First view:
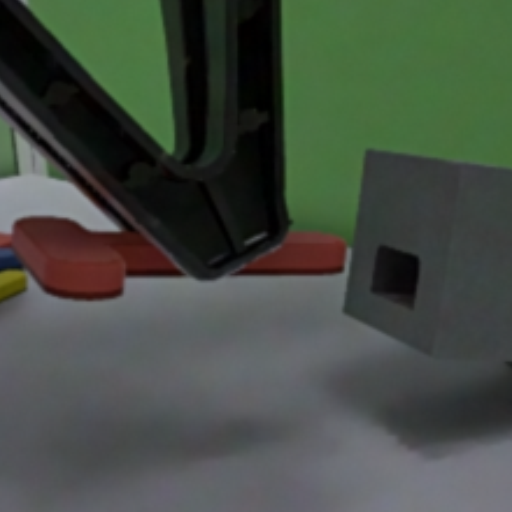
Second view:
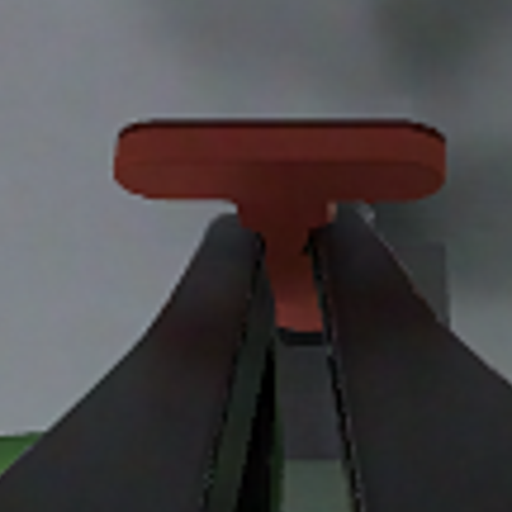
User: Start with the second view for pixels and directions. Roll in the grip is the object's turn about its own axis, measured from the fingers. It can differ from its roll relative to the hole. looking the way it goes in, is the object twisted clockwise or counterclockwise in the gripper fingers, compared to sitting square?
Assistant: clockwise
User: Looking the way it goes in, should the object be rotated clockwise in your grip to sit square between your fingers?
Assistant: No
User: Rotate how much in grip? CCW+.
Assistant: +7°
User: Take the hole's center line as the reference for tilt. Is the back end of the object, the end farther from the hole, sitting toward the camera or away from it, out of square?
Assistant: Away from it
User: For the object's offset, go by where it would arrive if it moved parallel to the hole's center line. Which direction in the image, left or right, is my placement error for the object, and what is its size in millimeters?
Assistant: Left, 2.7 mm
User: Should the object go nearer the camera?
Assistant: No
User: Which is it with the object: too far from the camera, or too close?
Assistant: Too close to the camera, 2.6 mm.
